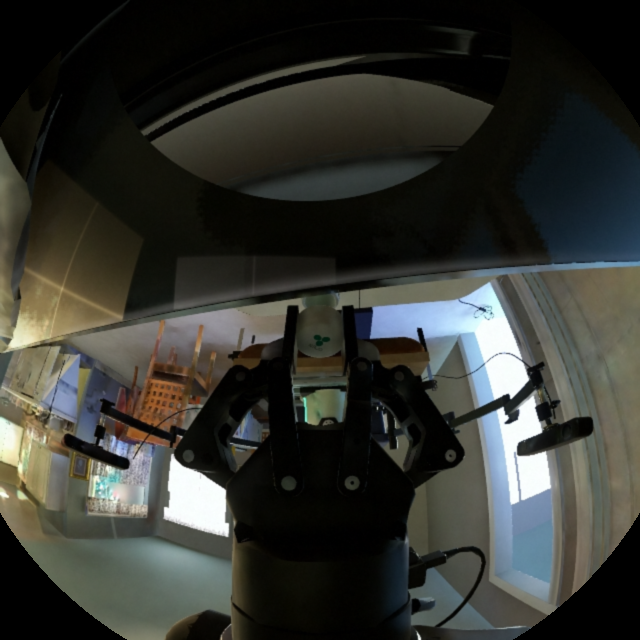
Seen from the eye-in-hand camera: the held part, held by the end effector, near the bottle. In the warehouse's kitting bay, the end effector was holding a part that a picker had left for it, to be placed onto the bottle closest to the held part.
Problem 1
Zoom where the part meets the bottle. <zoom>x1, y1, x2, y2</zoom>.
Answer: <zoom>270, 260, 370, 360</zoom>
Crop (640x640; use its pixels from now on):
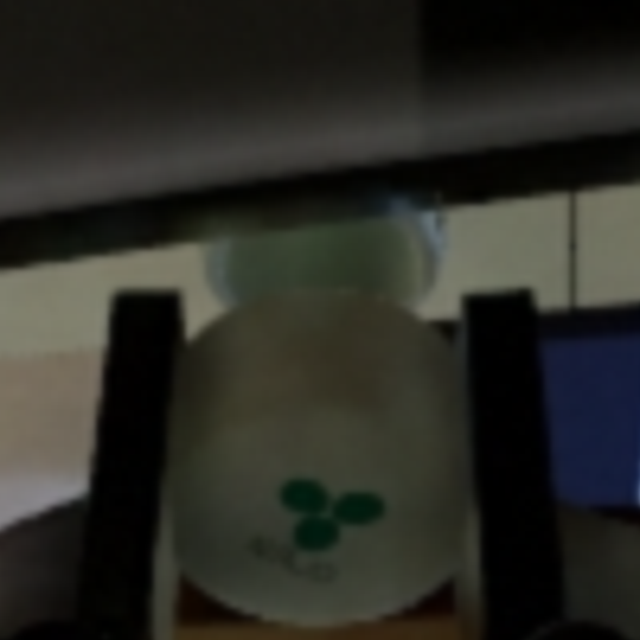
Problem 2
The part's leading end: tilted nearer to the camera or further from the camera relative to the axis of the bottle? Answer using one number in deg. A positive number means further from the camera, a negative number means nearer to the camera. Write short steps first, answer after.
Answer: Leading end at (318, 399)
10 mm back along its center line: (319, 471)
If it were straight, that would be at (318, 485)
The difference has a component of 12.2 px nearer to the camera
At about 5.52 px/mm, that's 12.2 / 5.52 = 2.2 mm
Its rear end leans asin(2.2 / 10) = 13° that way, so its leading end points further from the camera
Answer: 13
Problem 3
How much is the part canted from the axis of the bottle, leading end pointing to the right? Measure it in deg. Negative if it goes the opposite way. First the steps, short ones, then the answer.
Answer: Leading end at (318, 399)
10 mm back along its center line: (319, 471)
If it were straight, that would be at (318, 485)
The difference has a component of 0.2 px to the right
At about 10.55 px/mm, that's 0.2 / 10.55 = 0.0 mm
Its rear end leans asin(0.0 / 10) = 0° that way
Answer: 0
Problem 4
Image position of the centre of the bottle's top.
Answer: (321, 271)
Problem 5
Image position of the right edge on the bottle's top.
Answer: (441, 270)
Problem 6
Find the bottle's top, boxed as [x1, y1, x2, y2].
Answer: [203, 193, 438, 340]
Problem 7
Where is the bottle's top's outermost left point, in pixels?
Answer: (201, 272)
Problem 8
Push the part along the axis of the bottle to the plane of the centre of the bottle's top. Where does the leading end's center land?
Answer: (317, 269)
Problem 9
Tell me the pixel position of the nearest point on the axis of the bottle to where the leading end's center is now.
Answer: (322, 400)
